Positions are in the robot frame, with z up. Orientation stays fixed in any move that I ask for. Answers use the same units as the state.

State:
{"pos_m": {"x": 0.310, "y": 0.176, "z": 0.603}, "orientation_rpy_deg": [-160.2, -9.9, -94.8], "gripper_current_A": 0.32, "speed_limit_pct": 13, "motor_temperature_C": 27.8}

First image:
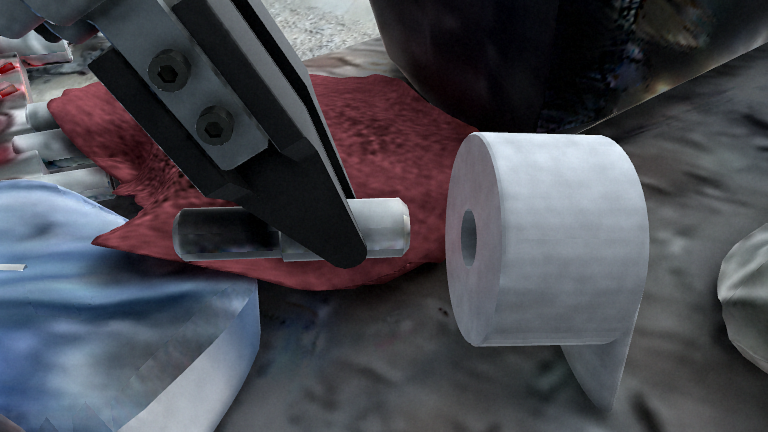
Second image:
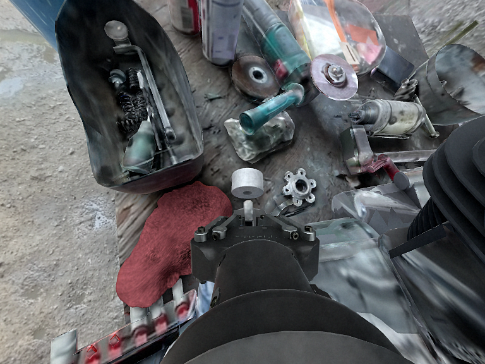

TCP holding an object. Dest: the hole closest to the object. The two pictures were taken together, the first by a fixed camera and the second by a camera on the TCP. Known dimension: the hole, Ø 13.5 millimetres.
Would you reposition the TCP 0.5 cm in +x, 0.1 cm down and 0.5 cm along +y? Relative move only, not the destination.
{"x": 0.005, "y": 0.005, "z": -0.001}
